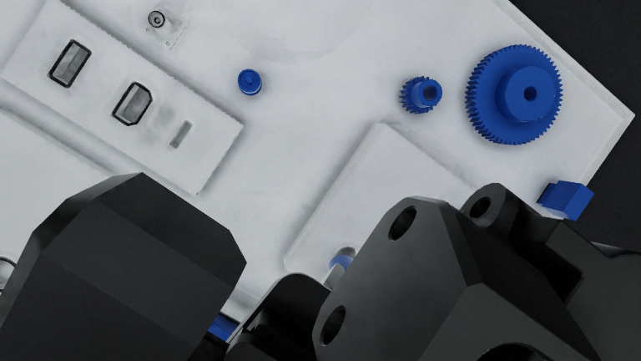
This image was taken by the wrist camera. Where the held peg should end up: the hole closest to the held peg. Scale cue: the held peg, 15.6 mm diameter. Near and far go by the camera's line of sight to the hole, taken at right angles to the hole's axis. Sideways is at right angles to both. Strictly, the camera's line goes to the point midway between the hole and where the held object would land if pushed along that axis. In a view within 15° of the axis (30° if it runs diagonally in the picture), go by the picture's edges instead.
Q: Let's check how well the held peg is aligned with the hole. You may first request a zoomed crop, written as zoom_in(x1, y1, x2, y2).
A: zoom_in(290, 230, 390, 330)
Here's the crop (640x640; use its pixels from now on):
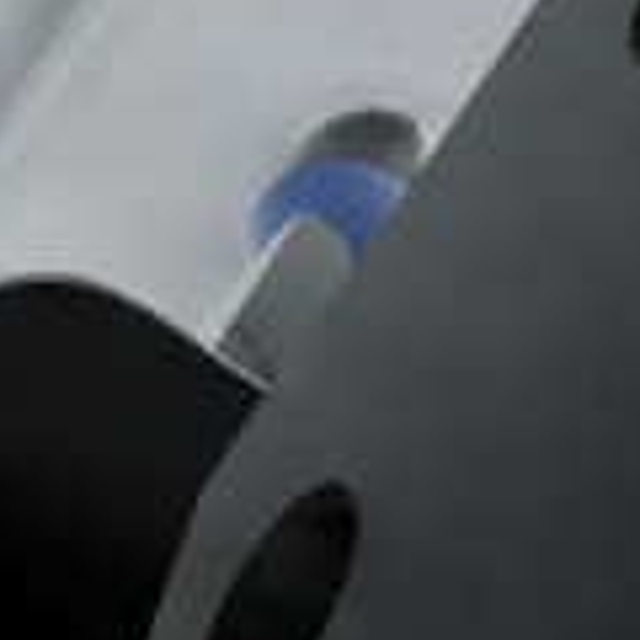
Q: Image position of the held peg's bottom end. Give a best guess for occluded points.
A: (335, 241)
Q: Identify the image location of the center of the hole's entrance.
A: (368, 194)
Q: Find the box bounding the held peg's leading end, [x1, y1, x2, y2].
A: [246, 155, 424, 326]
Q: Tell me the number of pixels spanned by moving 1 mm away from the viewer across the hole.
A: 9.8
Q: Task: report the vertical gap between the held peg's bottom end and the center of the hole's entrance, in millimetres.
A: 21 mm
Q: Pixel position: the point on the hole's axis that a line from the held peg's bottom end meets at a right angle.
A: (422, 276)
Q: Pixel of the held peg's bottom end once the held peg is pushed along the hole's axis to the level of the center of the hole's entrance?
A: (289, 162)
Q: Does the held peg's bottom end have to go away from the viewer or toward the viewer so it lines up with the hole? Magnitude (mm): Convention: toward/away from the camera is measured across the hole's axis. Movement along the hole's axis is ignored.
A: Away, 7 mm
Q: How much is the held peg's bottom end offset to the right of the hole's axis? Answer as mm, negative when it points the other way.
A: -5
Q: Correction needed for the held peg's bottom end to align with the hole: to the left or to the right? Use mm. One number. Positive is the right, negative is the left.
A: 5
